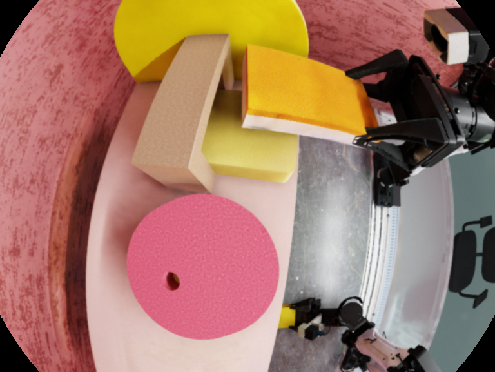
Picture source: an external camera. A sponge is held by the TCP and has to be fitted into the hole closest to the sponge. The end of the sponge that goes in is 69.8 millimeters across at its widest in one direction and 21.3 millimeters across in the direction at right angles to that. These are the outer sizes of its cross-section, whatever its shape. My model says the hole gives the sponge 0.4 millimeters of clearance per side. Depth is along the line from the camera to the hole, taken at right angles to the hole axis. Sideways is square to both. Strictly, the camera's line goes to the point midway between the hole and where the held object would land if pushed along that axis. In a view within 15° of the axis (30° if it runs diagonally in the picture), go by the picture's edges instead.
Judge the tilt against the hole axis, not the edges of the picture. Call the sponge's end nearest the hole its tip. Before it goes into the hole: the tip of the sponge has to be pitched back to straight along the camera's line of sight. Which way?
Away from the lens

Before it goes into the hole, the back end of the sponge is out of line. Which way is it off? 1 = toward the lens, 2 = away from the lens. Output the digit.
2

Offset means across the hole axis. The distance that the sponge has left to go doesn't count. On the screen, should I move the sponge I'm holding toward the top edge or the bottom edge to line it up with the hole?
bottom

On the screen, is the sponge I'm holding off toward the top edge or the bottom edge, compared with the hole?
top

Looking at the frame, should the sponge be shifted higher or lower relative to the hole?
Lower

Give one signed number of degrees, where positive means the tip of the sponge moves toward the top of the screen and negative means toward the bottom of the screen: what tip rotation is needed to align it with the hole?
-3.5

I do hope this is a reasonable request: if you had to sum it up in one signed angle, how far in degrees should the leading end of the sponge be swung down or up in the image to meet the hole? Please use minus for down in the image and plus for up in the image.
-3.5°

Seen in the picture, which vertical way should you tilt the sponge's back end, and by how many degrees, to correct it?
Up, 3.5°
